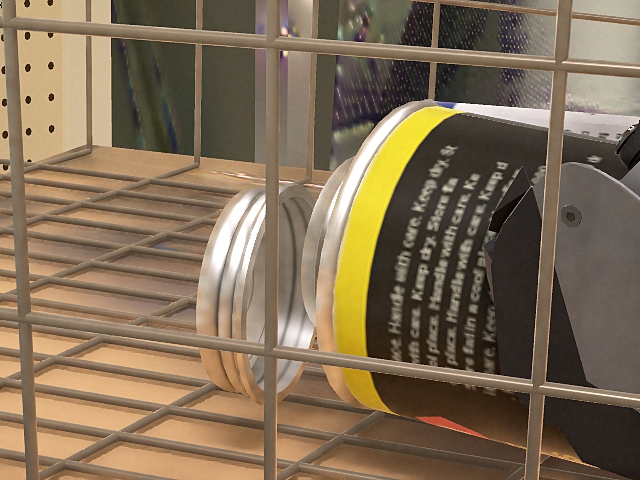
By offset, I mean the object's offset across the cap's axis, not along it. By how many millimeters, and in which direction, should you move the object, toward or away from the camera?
8 mm toward the camera

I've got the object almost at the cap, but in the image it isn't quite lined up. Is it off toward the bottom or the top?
top

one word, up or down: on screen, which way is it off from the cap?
up

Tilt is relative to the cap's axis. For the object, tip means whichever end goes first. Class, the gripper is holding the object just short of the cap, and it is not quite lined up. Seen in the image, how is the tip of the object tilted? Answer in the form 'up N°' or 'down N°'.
up 5°

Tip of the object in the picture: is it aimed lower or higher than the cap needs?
higher

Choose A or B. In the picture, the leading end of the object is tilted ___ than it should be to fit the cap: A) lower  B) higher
B

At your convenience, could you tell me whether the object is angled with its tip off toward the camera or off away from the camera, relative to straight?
Away
